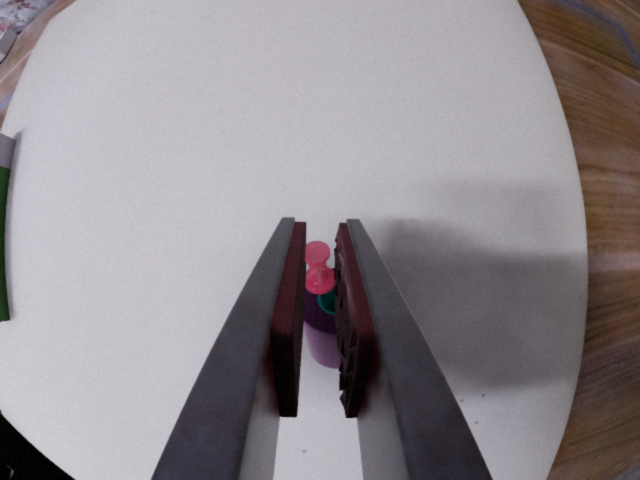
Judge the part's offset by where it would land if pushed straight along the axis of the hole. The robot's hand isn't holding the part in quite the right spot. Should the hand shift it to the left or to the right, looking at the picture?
It should shift it to the right.
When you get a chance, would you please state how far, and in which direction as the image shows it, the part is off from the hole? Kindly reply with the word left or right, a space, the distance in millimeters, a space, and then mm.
left 4 mm
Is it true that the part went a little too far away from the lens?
No
